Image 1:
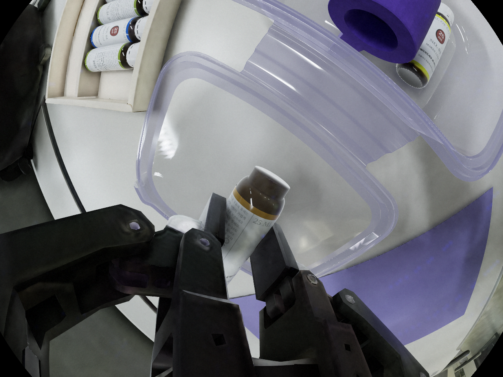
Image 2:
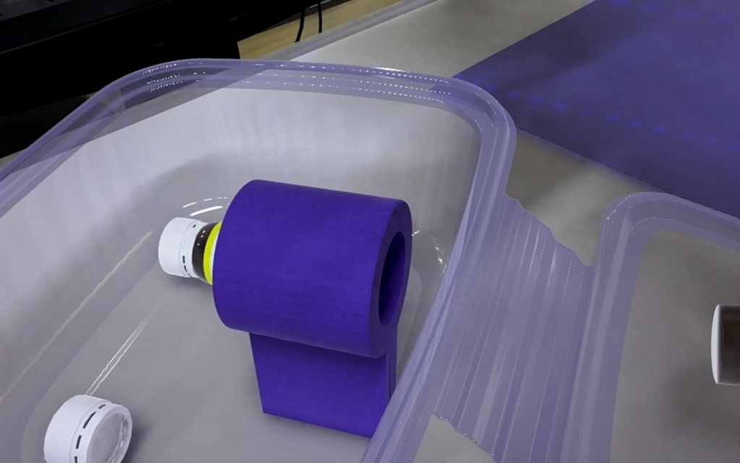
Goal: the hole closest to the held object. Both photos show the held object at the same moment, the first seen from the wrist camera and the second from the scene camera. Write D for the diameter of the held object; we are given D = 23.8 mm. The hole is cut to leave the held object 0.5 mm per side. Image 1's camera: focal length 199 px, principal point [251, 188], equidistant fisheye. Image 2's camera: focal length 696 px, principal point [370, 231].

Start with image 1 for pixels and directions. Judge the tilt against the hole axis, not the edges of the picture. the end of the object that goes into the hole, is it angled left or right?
left

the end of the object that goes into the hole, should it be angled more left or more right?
right

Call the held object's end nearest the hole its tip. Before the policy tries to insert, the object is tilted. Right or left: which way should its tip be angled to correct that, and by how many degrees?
Right, 3 degrees

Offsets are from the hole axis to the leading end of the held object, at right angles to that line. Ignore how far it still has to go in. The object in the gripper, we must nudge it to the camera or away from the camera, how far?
To the camera, 3 mm.

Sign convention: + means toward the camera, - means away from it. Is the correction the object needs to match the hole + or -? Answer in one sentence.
The correction is +.

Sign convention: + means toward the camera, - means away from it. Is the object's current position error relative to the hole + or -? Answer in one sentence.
The error is -.

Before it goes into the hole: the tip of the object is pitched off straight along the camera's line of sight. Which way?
Away from the lens

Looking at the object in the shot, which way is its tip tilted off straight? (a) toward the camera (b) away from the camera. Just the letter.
b

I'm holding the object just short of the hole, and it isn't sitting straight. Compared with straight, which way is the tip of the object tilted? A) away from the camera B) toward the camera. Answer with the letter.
A
